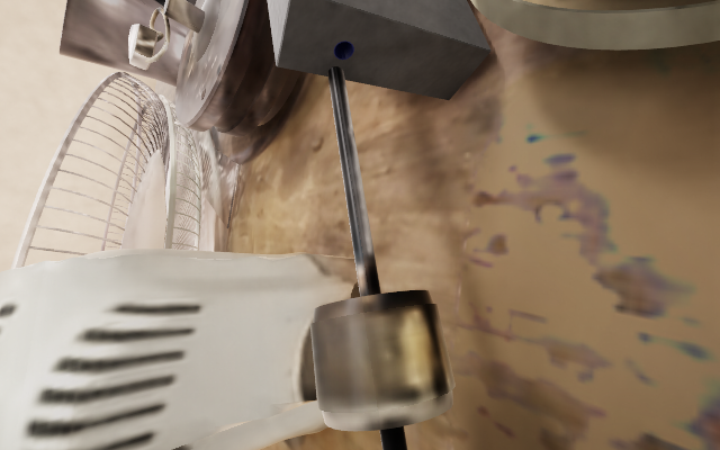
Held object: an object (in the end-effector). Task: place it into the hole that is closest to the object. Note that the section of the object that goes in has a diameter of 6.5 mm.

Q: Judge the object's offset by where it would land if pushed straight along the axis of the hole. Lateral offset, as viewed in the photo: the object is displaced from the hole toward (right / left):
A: Left

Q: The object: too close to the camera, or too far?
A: Too far

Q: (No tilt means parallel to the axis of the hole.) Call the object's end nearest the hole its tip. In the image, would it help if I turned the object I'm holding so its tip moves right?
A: No

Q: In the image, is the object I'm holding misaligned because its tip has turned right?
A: Yes
